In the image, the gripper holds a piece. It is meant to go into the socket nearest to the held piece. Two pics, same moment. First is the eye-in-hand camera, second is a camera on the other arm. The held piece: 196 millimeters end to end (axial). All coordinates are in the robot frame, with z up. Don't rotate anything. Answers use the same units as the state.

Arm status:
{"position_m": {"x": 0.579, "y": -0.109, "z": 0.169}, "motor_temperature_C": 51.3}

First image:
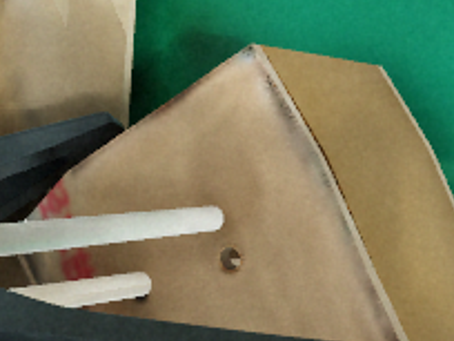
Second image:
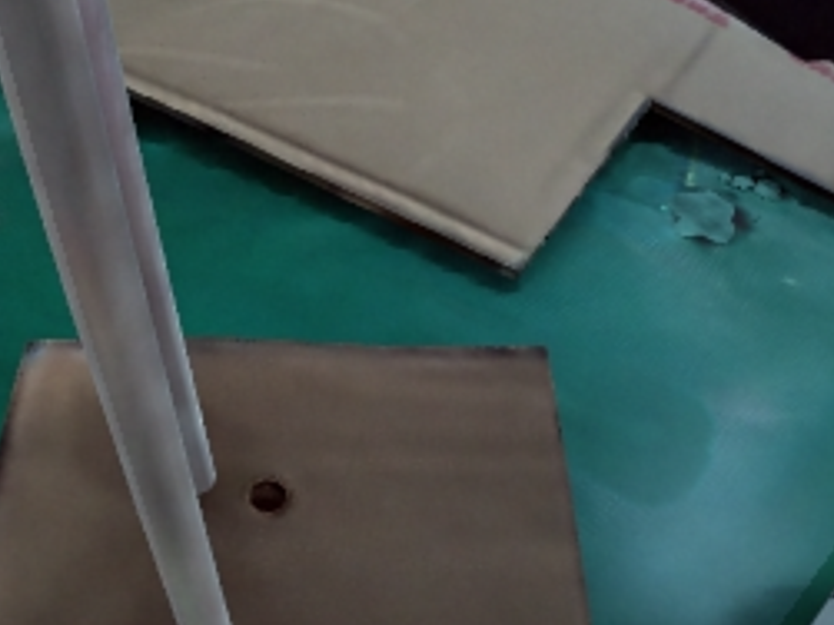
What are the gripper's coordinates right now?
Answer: {"x": 0.579, "y": -0.109, "z": 0.169}
